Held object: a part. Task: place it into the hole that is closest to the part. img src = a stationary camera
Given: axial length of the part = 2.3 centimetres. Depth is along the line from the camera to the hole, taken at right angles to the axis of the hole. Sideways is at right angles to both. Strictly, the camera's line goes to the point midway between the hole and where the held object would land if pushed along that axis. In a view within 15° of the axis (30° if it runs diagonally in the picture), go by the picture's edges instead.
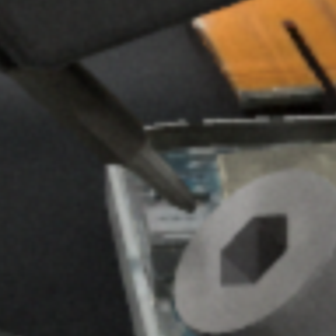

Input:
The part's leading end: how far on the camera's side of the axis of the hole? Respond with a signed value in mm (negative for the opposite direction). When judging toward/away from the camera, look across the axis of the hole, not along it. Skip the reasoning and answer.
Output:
-9.5
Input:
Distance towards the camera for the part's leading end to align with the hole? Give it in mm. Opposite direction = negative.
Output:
9.5
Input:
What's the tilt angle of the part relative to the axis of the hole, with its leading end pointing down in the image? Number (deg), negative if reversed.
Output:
-1.0
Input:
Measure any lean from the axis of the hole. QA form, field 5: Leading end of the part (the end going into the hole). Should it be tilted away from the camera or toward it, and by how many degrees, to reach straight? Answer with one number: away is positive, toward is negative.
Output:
-4.4°
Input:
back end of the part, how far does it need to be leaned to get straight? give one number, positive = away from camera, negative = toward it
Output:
+4.4°
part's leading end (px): (192, 207)
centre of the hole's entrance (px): (253, 249)
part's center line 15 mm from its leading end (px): (83, 106)
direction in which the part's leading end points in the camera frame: [0.56, 0.54, 0.63]
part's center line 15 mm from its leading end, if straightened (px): (80, 98)
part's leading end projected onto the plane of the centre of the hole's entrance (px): (197, 213)
